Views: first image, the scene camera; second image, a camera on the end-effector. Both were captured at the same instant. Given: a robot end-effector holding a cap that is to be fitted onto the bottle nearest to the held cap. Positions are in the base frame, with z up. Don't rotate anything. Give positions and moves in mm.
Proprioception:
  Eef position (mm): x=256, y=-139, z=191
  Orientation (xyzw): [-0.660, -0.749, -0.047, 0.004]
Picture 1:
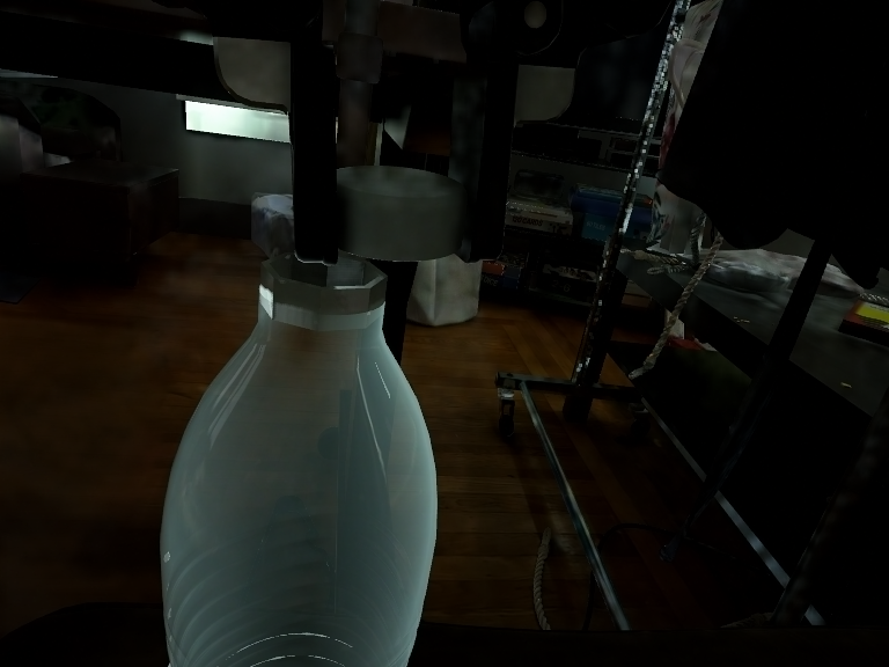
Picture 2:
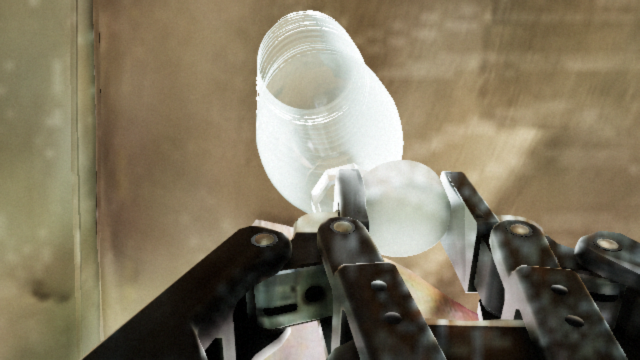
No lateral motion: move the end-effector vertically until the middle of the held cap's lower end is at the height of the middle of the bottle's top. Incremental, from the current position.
x=0, y=0, z=-6
